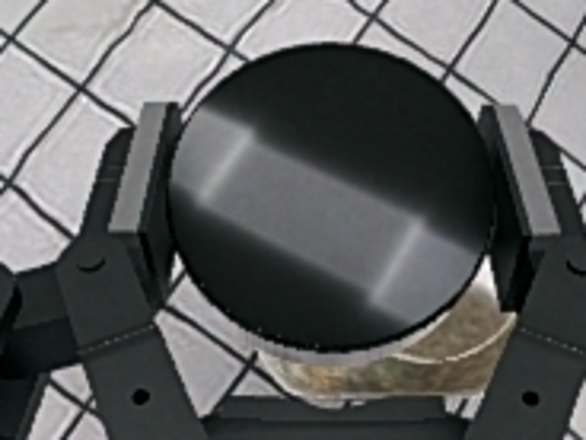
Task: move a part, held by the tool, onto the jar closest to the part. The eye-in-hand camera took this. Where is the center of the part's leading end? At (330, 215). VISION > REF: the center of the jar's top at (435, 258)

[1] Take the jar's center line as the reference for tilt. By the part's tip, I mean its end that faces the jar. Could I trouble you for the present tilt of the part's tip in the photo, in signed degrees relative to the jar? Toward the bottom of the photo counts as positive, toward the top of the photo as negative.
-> +8°

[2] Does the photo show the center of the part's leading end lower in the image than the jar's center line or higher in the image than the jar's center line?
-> higher

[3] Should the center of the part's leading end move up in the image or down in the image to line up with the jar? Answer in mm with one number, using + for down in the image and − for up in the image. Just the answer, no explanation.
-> 3.5
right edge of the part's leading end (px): (479, 212)
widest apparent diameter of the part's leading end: 301 px
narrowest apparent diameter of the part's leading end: 283 px
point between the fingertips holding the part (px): (331, 139)
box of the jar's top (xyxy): [334, 160, 528, 360]
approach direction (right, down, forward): [-0.11, 0.24, 0.96]
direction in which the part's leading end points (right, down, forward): [0.00, 0.37, 0.93]

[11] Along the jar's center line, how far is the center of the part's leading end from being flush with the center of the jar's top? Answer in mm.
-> Unclear from this far: roughly 21 to 41 mm. A closer look would settle it.
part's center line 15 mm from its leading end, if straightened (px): (340, 198)
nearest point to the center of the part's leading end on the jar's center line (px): (477, 234)
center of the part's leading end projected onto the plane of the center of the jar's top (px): (311, 243)
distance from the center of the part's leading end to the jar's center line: 31.9 mm
